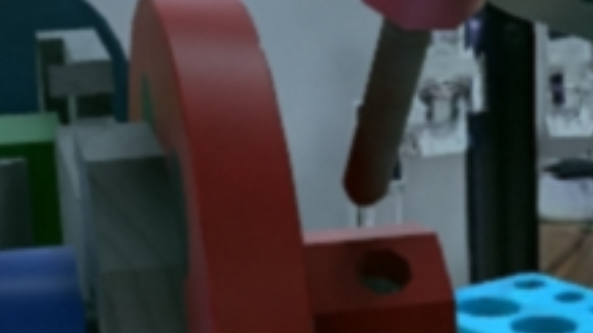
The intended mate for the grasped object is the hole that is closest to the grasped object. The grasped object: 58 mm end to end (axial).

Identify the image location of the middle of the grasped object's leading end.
(362, 197)

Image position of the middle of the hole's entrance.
(383, 271)

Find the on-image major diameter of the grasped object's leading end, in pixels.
42 px

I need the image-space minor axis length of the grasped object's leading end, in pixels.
30 px

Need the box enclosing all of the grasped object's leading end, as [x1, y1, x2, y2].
[341, 181, 382, 213]

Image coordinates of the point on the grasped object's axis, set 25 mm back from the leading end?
(406, 29)

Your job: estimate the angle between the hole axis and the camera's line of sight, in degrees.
37.6 deg

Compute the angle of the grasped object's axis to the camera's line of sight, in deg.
42.7 deg

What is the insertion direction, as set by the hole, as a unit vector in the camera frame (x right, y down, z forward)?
[-0.14, 0.57, 0.81]

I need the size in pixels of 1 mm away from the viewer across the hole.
7.5

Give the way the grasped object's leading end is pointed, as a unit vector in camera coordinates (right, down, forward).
[-0.21, 0.60, 0.77]

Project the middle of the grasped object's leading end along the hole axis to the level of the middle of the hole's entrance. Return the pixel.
(360, 204)

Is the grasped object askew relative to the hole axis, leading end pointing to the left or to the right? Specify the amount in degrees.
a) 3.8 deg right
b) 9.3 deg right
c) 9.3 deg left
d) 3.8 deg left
d

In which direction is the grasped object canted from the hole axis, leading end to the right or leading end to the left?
Left

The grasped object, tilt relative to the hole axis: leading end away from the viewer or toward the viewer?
Toward

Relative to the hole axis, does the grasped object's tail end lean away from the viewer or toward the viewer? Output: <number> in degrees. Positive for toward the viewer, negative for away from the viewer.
-2.9

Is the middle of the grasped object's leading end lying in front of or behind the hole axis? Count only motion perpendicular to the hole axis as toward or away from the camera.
Behind

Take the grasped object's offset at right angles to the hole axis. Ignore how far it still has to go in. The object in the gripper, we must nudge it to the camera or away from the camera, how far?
To the camera, 9 mm.

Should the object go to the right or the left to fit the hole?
It should go to the right.

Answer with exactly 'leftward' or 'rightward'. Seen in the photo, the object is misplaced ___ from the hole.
leftward
